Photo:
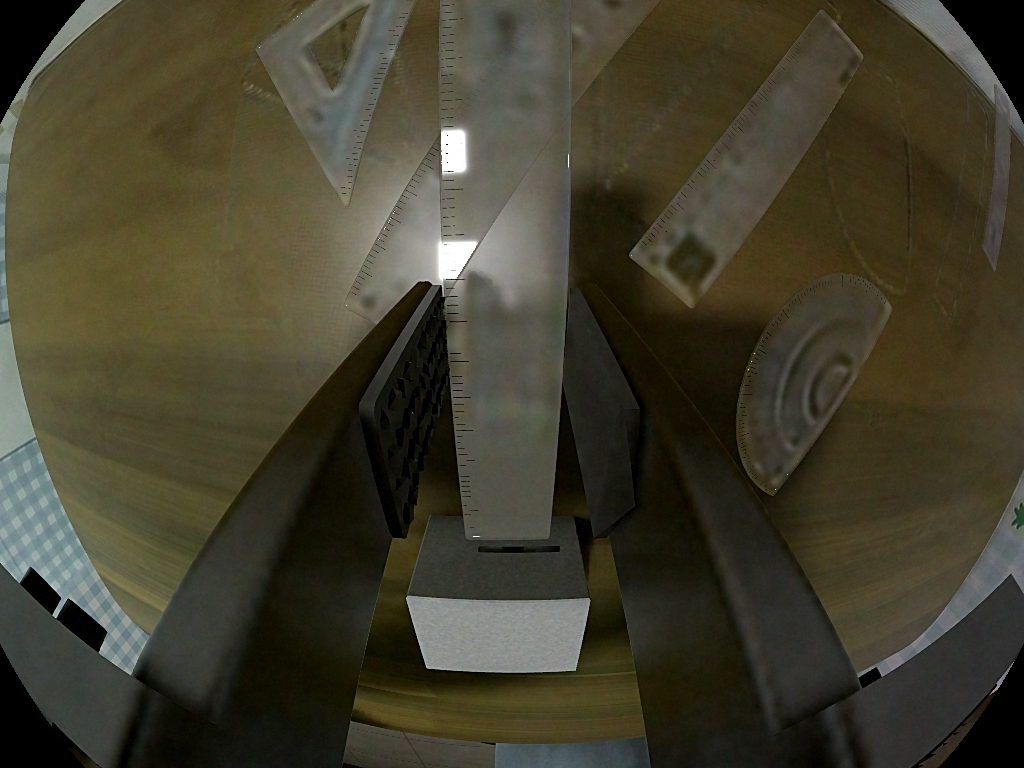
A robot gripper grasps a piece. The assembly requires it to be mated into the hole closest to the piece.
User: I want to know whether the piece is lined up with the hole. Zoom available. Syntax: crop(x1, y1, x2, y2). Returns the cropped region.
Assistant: crop(270, 220, 720, 670)
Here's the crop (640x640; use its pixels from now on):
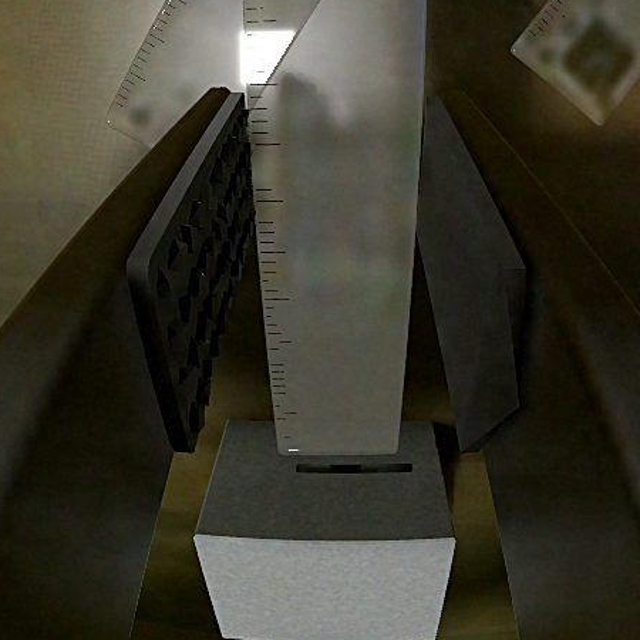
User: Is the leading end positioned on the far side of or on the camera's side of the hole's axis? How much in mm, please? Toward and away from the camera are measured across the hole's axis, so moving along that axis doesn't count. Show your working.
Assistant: Leading end at (337, 454), hole at (354, 468)
Gap along the axis ≈ 9.8 mm
Pushed straight in, it lands at (337, 483)
Its miss has a component of 15.0 px towards the camera
Scale that way ≈ 2.7 px/mm
Offset = 15.0 / 2.7 = 5.6 mm
Answer: 5.6 mm to the camera's side
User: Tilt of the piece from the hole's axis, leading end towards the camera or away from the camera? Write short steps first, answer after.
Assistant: If it were straight, the piece would be seen about 49° from end-on
It's seen about 40° from end-on
Its back end leans 49 - 40 = 9° towards the camera, so its leading end points away from the camera
Answer: Away
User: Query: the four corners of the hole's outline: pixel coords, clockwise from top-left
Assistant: (296, 463), (412, 463), (413, 472), (295, 472)
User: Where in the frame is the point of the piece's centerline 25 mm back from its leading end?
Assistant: (336, 377)
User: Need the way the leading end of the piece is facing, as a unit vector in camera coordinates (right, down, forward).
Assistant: [0.00, 0.89, 0.46]
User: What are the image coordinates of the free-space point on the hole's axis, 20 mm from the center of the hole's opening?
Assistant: (355, 406)
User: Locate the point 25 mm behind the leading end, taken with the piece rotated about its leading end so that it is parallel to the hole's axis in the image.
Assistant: (335, 366)
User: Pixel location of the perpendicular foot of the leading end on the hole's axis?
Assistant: (354, 439)
